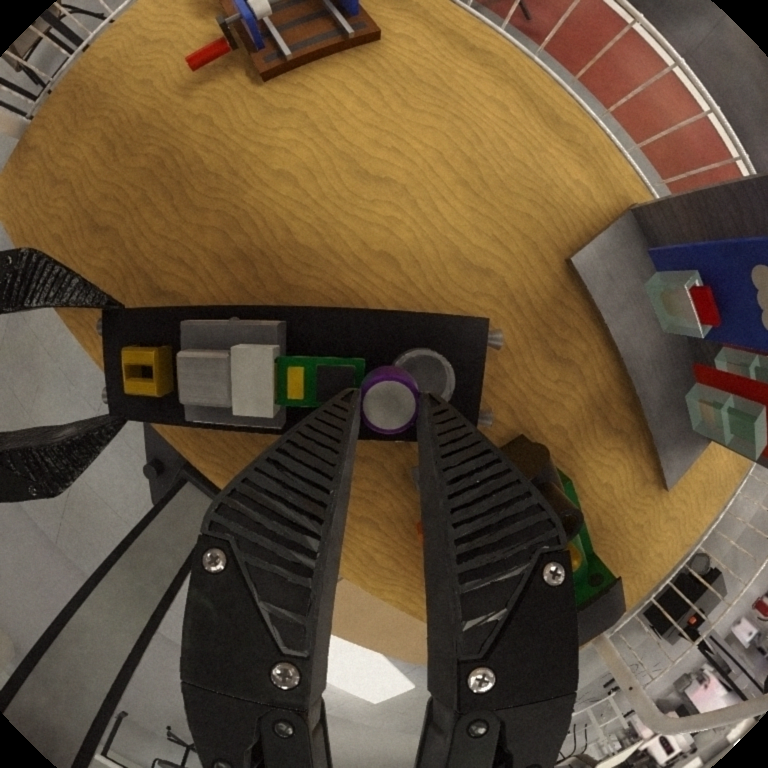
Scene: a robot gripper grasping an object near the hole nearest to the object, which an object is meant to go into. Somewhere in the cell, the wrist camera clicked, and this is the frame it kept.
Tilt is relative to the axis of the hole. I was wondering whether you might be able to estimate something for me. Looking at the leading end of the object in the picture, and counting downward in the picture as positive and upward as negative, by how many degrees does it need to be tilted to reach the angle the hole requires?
+6°
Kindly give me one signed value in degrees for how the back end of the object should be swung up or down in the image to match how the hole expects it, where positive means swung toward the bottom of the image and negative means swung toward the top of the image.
-6°
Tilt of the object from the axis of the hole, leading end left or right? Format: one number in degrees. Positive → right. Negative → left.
3
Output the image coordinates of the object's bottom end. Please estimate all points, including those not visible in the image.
(388, 393)
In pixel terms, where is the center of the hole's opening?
(422, 383)
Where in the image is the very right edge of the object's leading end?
(418, 393)
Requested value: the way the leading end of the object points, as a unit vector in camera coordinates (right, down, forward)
[0.01, -0.31, 0.95]
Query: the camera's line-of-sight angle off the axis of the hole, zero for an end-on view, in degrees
16
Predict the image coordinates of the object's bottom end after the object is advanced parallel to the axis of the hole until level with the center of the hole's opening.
(386, 385)
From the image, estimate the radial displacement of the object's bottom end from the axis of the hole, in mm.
12.2
